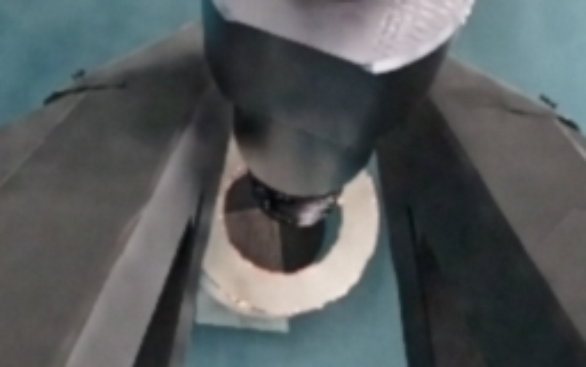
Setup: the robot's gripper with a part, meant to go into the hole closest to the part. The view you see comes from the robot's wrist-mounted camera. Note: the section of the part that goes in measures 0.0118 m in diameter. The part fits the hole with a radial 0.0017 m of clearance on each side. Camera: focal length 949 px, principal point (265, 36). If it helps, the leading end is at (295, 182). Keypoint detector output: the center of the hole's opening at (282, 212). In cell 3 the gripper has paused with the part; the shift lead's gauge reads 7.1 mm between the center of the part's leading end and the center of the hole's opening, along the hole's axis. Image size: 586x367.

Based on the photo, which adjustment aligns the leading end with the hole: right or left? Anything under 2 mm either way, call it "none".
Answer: none
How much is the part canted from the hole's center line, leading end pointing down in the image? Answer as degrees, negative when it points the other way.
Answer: +6.7
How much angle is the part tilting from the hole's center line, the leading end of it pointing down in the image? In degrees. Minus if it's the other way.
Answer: +6.7
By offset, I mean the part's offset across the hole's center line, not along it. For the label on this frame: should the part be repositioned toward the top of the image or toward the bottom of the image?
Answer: Bottom
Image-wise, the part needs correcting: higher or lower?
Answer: Lower
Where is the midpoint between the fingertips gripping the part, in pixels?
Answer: (309, 61)
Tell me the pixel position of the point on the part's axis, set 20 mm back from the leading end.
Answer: (307, 124)
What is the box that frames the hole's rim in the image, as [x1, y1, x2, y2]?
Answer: [222, 152, 341, 274]
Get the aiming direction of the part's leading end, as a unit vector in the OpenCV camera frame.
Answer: [-0.03, 0.44, 0.90]
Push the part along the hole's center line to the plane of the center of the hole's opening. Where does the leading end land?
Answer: (286, 193)
